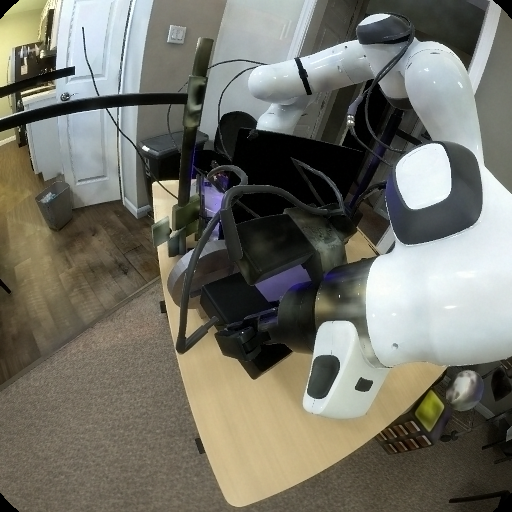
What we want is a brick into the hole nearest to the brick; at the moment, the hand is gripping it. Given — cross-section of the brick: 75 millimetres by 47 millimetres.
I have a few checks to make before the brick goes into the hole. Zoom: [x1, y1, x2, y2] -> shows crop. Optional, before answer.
[140, 190, 330, 380]
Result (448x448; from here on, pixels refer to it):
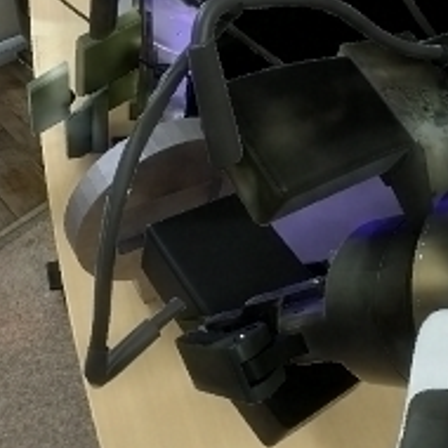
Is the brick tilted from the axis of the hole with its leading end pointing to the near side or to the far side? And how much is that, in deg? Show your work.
If it were straight, the brick would be seen about 61° from end-on
It's seen about 64° from end-on
Its rear end leans 64 - 61 = 3° to the far side, so its leading end points to the near side
=> 3 degrees to the near side
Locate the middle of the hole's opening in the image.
[170, 216]
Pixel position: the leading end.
[189, 225]
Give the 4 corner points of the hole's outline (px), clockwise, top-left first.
[119, 211], [224, 175], [213, 220], [118, 256]
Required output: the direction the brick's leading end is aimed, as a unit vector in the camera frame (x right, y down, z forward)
[-0.59, -0.68, 0.45]
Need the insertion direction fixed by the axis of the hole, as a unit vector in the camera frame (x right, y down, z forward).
[-0.56, -0.66, 0.50]
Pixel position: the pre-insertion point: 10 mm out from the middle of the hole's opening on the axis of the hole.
[177, 227]
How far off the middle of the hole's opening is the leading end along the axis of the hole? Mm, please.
15.7 mm
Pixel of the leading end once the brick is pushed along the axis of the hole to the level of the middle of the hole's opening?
[178, 208]
